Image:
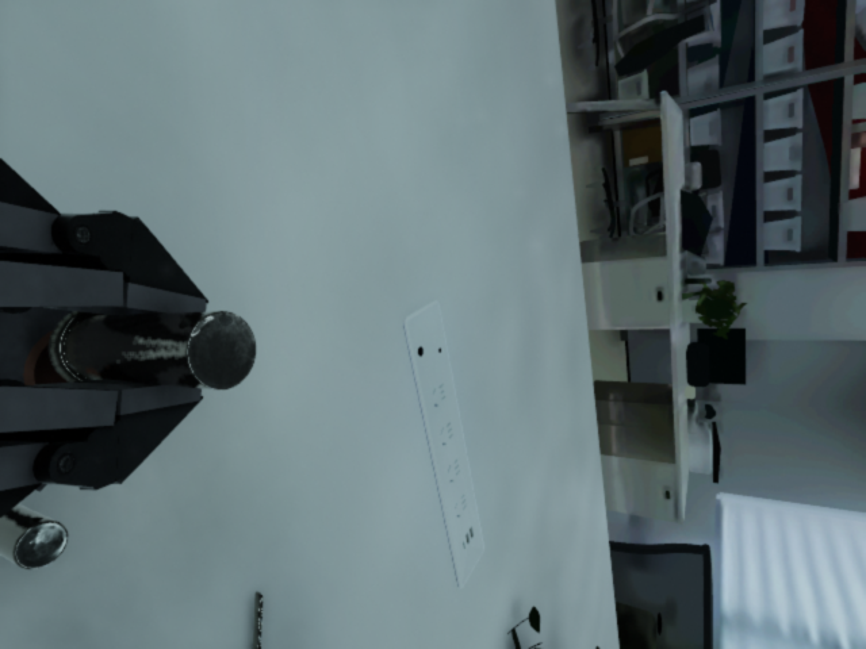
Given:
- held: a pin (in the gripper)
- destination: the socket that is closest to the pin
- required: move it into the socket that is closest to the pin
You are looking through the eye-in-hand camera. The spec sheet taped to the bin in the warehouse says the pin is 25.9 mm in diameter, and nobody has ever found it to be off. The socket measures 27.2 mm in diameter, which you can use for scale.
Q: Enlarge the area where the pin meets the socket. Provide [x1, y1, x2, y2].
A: [0, 140, 370, 510]
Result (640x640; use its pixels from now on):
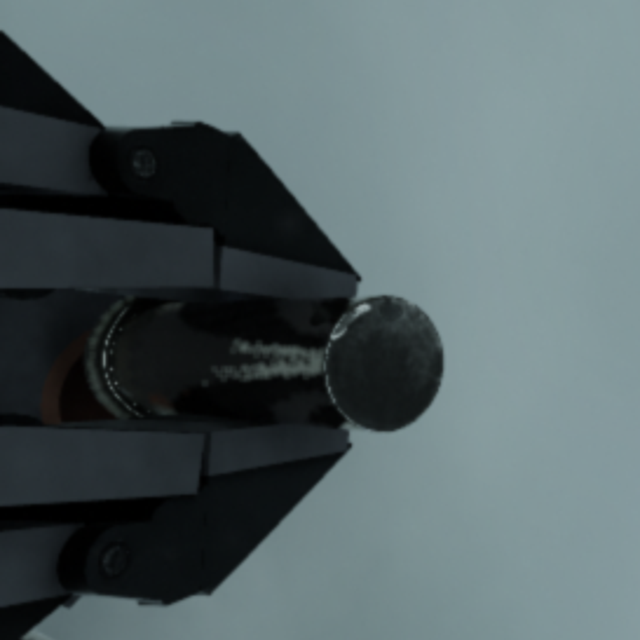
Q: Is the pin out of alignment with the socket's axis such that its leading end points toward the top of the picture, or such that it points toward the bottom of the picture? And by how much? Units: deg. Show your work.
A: Leading end at (164, 357)
50 mm back along its center line: (328, 362)
If it were straight, that would be at (325, 361)
The difference has a component of 0.5 px toward the bottom of the picture
At about 6.59 px/mm, that's 0.5 / 6.59 = 0.1 mm
Its tail end leans asin(0.1 / 50) = 0° that way
Answer: 0°
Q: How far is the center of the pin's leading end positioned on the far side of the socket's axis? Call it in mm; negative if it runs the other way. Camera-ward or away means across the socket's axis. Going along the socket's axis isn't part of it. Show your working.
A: Leading end at (164, 357), socket at (144, 399)
Gap along the axis ≈ 15.5 mm
Pushed straight in, it lands at (125, 356)
Its miss has a component of 24.3 px to the near side
Scale that way ≈ 5.87 px/mm
Offset = 24.3 / 5.87 = 4.1 mm
Answer: -4.1
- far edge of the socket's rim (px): (217, 401)
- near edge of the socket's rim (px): (59, 396)
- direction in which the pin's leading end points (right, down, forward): [-0.86, 0.01, 0.51]
